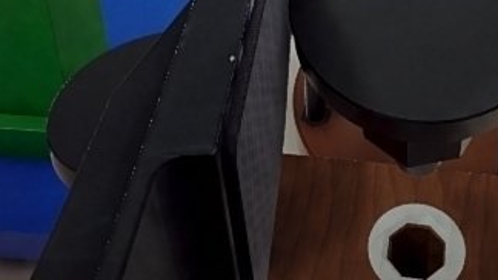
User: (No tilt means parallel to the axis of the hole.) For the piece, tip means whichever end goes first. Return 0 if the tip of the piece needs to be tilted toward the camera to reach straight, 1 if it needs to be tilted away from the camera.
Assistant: 0

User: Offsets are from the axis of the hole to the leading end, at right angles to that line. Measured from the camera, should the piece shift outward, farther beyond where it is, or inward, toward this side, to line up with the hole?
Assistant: Inward

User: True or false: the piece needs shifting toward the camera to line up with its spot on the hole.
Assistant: True
